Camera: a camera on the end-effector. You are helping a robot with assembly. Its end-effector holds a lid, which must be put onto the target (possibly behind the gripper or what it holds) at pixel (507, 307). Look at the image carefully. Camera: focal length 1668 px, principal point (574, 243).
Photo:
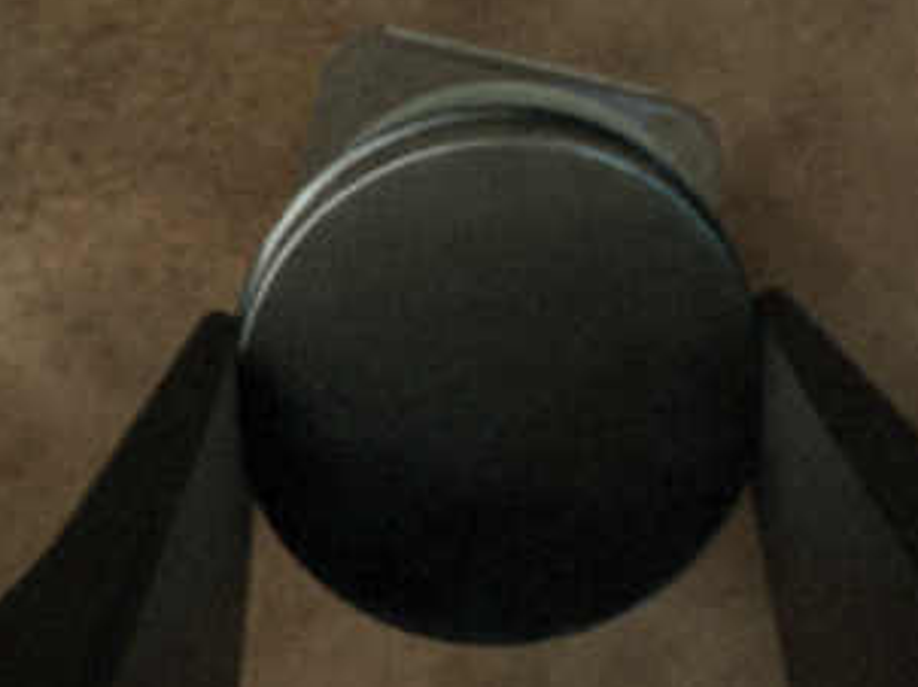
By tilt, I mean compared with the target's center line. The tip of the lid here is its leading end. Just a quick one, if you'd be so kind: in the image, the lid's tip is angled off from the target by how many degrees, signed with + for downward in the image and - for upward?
-5°
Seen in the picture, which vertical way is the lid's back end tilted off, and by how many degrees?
Down, 5°
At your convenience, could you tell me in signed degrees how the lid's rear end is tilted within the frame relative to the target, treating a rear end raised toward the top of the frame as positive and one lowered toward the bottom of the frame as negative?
-5°
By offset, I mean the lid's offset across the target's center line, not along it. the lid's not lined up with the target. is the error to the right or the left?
to the left
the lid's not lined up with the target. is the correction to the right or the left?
to the right
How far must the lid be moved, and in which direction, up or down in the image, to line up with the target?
3.9 mm up
